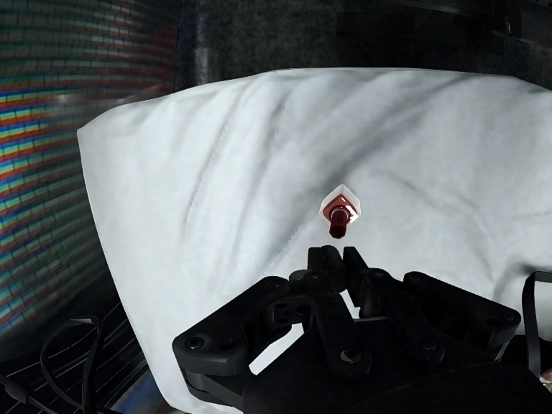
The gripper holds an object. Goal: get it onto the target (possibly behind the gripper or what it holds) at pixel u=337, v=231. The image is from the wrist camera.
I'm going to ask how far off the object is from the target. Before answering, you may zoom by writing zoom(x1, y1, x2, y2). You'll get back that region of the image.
zoom(250, 190, 370, 310)
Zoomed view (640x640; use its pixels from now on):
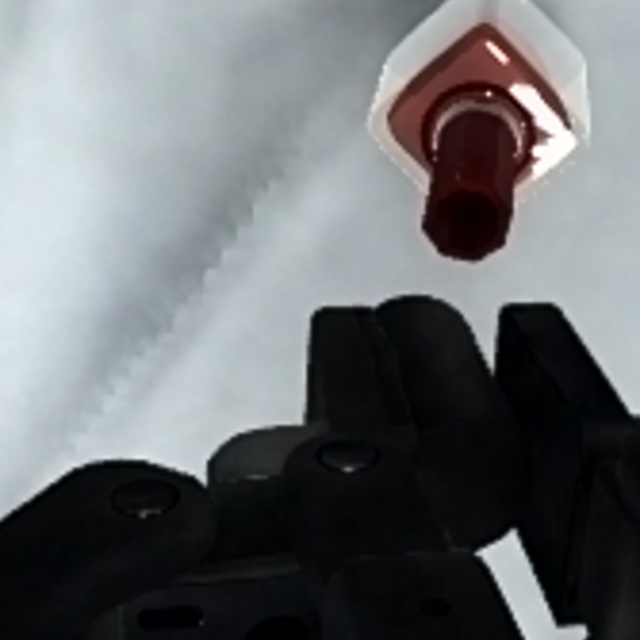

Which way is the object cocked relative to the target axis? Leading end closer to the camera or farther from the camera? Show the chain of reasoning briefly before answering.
Leading end at [409, 355]
30 mm back along its center line: [452, 469]
If it were straight, that would be at [382, 490]
The difference has a component of 26.6 px closer to the camera
At about 7.58 px/mm, that's 26.6 / 7.58 = 3.5 mm
Its tail end leans asin(3.5 / 30) = 7° that way, so its leading end points farther from the camera
Answer: Farther

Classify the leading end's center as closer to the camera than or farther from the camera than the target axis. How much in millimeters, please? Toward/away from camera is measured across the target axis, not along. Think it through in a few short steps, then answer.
Leading end at [409, 355], target at [466, 221]
Gap along the axis ≈ 22.3 mm
Pushed straight on, it lands at [424, 276]
Its miss has a component of 60.8 px farther from the camera
Scale that way ≈ 6.54 px/mm
Offset = 60.8 / 6.54 = 9.3 mm
Answer: Farther, 9.3 mm

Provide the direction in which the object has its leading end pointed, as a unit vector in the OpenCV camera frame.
[0.01, -0.25, 0.97]

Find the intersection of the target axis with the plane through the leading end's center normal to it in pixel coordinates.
[456, 296]
